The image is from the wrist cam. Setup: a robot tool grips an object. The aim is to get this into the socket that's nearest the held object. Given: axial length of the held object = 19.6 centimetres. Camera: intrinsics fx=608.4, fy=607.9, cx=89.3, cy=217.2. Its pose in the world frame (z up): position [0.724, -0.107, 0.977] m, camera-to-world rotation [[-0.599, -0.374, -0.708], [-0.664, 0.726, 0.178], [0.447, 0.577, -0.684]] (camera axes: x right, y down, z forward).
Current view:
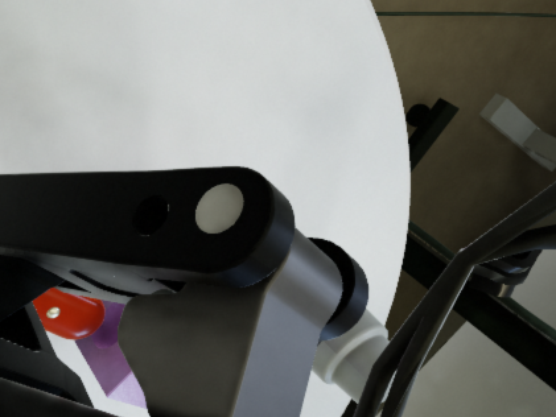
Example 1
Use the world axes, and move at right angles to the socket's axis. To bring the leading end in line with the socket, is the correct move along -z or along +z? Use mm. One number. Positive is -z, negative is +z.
-2.7
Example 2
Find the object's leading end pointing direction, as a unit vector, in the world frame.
[-0.98, -0.07, 0.18]
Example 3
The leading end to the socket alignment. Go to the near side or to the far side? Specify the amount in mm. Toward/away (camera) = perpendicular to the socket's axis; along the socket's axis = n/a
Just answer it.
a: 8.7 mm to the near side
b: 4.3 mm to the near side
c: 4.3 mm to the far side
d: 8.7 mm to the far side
b
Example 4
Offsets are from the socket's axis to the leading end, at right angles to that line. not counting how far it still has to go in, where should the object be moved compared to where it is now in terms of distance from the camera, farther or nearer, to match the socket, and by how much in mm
nearer, 4.3 mm
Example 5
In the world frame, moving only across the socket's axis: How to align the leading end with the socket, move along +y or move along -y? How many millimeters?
-y, 4.4 mm
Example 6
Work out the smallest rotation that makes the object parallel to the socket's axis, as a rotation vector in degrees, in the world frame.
[0, -10, -4]
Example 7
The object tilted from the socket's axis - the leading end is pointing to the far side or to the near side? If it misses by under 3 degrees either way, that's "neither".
near side
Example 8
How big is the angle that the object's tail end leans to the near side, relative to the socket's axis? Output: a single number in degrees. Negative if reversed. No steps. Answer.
-11
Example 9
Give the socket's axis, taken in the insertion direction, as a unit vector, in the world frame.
[-1.00, 0.00, 0.00]
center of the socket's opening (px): [115, 321]
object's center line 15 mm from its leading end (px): [62, 307]
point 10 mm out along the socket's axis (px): [96, 313]
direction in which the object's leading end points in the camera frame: [0.71, 0.42, 0.56]
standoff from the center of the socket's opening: 2.4 mm
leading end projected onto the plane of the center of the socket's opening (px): [101, 325]
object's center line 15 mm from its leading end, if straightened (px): [67, 310]
